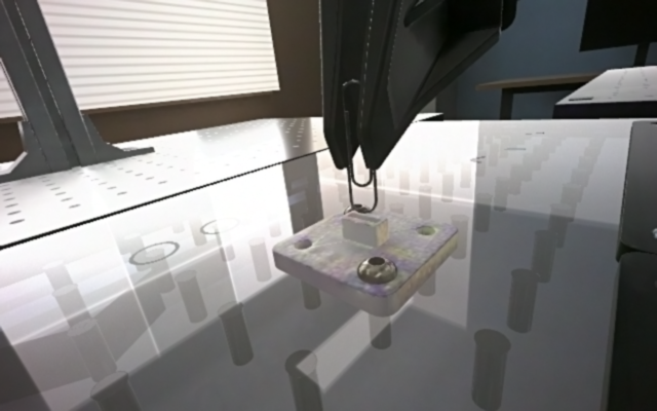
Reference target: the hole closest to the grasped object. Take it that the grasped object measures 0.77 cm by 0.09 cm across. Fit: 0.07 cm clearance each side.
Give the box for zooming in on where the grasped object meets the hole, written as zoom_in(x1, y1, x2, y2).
zoom_in(300, 130, 420, 250)
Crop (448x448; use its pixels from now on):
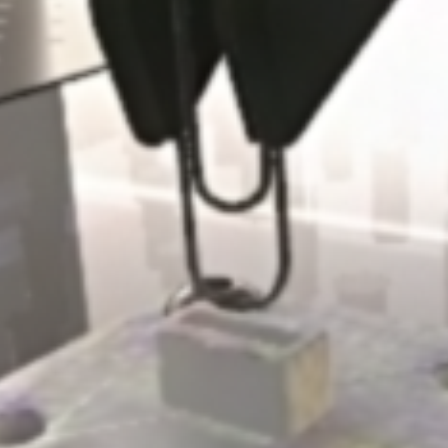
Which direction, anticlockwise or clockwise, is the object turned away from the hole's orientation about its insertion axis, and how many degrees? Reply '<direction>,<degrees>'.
anticlockwise,30
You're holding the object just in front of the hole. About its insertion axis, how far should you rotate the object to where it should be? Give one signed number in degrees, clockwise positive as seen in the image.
+30°
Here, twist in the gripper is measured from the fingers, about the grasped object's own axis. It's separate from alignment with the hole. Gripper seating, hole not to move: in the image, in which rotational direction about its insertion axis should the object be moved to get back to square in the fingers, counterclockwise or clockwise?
Clockwise
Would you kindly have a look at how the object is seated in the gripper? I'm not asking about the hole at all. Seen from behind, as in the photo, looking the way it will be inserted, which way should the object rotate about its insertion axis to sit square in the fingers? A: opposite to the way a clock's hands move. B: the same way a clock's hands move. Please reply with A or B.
B
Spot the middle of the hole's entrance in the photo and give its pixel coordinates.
[238, 327]
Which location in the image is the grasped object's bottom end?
[242, 313]
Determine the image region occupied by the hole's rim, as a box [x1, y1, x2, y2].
[177, 310, 302, 347]
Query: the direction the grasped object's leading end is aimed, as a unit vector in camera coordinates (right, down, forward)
[0.11, 0.93, 0.35]
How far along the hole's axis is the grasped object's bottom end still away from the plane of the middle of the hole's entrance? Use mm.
0.9 mm
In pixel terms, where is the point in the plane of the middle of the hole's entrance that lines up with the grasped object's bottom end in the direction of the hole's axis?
[242, 324]
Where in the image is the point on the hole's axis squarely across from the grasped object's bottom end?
[237, 316]
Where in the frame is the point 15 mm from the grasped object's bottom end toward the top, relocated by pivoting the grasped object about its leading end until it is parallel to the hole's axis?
[228, 114]
